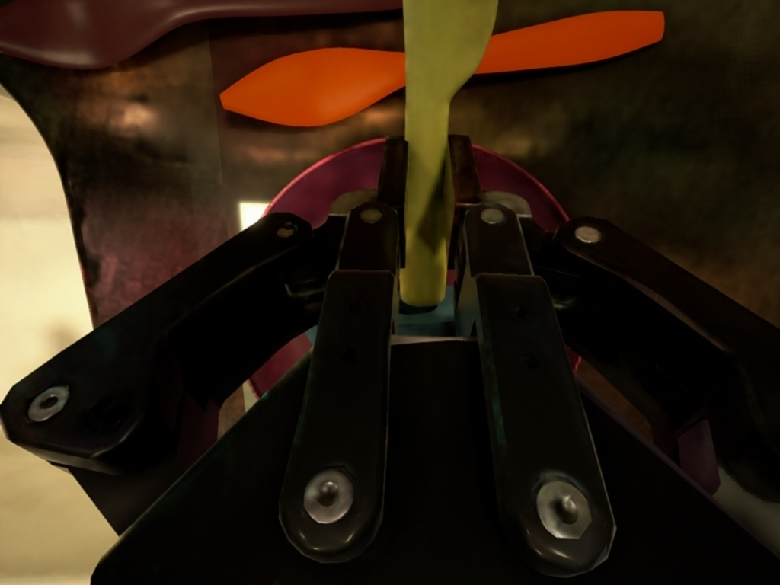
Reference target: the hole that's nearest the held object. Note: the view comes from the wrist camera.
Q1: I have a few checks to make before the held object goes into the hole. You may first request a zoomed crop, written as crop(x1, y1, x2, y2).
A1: crop(340, 150, 520, 330)
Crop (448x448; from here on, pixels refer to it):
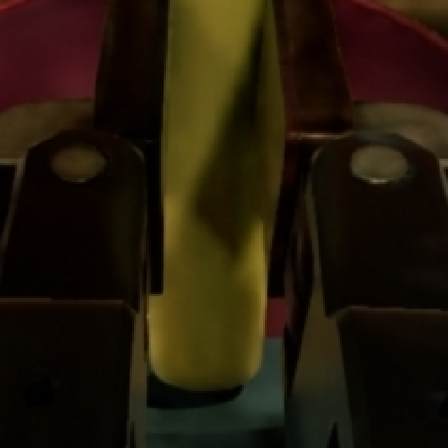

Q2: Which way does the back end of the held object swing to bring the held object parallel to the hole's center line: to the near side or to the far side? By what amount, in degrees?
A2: 4° to the far side

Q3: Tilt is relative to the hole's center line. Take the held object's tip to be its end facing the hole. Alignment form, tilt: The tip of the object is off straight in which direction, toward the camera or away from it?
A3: The tip is off straight by 4° away from the camera.

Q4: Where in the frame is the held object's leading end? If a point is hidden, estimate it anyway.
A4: (205, 385)

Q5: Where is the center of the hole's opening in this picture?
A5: (186, 388)

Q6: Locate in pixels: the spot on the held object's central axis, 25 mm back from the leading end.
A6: (207, 296)

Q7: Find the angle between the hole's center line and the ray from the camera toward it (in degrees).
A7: 40

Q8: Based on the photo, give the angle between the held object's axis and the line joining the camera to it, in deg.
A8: 36

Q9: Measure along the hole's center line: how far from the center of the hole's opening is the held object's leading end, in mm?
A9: 0.7 mm

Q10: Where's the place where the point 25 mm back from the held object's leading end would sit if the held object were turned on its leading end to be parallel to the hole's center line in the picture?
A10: (191, 290)

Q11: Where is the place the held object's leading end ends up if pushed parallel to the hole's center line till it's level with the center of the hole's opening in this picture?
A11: (205, 387)

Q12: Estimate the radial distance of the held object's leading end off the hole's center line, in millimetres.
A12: 3.6

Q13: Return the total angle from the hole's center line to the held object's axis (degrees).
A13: 7
